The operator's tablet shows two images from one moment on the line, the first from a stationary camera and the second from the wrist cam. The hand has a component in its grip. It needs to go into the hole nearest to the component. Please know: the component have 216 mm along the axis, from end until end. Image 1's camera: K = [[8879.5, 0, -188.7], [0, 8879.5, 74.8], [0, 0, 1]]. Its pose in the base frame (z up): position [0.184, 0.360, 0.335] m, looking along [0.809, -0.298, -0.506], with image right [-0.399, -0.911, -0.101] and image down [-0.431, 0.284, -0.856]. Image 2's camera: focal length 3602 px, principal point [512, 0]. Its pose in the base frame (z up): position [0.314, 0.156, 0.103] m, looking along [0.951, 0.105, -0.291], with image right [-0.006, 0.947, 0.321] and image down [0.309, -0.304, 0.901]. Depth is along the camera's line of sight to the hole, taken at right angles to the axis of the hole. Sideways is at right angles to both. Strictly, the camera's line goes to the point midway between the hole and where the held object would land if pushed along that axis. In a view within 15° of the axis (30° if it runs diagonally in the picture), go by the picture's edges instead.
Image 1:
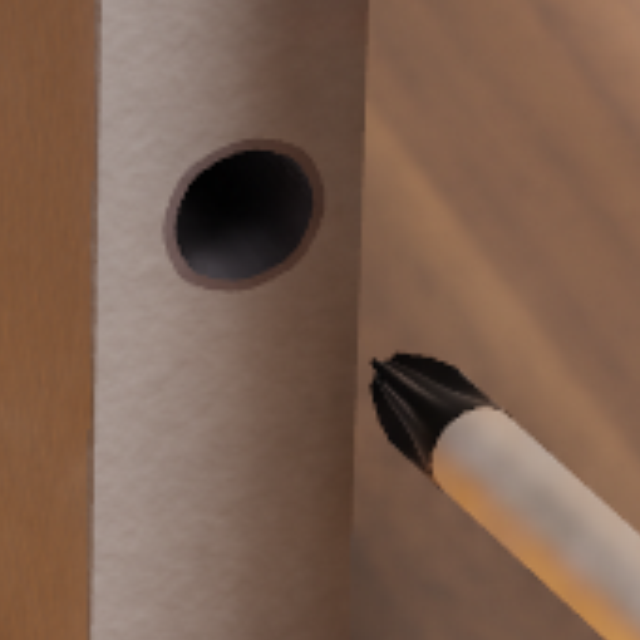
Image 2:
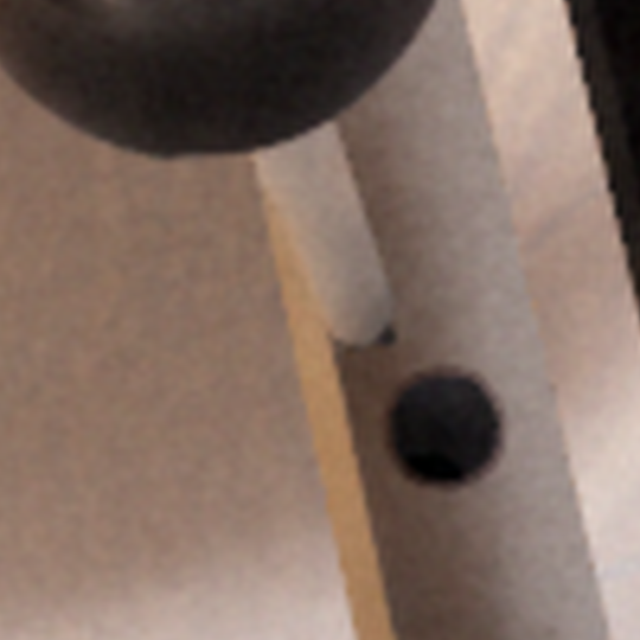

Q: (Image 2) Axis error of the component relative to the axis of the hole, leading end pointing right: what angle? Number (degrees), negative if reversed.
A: +7.0

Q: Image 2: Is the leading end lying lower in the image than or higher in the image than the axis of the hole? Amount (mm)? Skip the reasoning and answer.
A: 5.5 mm higher

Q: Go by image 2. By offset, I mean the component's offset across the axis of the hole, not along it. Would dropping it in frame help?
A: Yes

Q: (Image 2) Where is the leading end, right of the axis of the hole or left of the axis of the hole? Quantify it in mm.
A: 7.2 mm left

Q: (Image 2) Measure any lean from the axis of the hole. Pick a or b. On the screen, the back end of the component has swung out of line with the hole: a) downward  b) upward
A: a

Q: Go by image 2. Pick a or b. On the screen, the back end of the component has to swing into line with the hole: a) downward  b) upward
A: b
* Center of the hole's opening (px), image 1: [243, 215]
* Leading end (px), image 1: [385, 370]
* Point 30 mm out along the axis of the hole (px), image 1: [426, 449]
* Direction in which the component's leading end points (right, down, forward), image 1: [-0.44, -0.42, 0.79]
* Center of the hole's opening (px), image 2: [445, 427]
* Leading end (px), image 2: [367, 335]
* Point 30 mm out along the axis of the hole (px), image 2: [470, 342]
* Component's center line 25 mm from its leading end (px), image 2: [342, 266]
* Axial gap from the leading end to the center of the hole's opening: 9.8 mm
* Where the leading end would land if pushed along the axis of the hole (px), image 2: [362, 363]
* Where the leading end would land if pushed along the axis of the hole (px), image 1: [326, 296]
